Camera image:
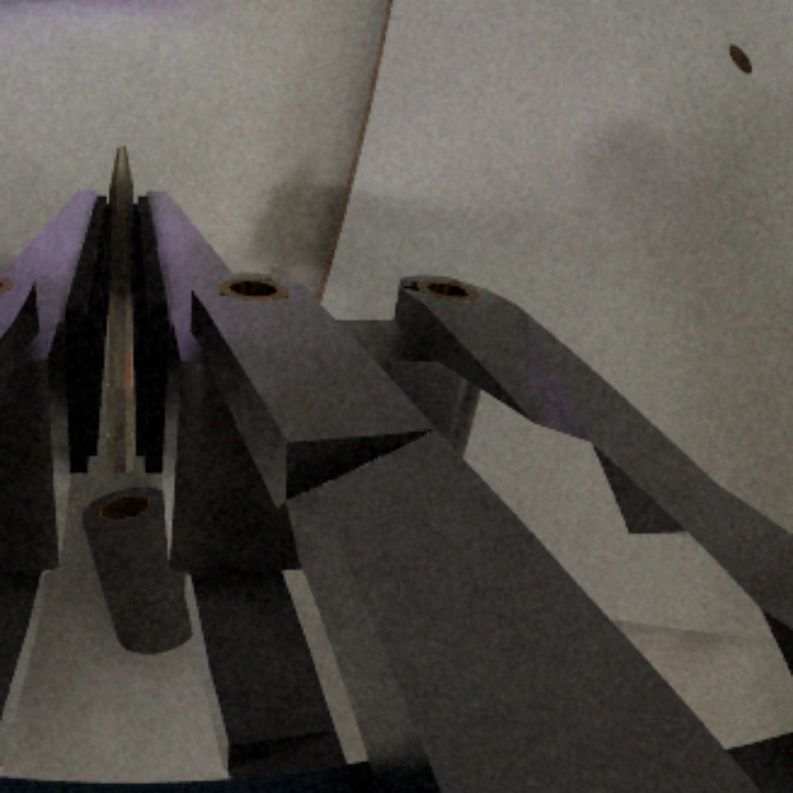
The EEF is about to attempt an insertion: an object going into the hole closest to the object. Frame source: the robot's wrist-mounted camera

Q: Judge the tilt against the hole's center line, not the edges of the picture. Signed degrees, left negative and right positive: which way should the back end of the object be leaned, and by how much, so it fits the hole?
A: -13°
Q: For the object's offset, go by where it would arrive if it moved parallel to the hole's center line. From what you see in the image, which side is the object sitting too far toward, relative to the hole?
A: The right
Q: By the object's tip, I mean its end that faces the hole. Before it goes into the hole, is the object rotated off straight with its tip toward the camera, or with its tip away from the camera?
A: It's rotated with its tip away from the camera.
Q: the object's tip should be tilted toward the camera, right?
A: yes
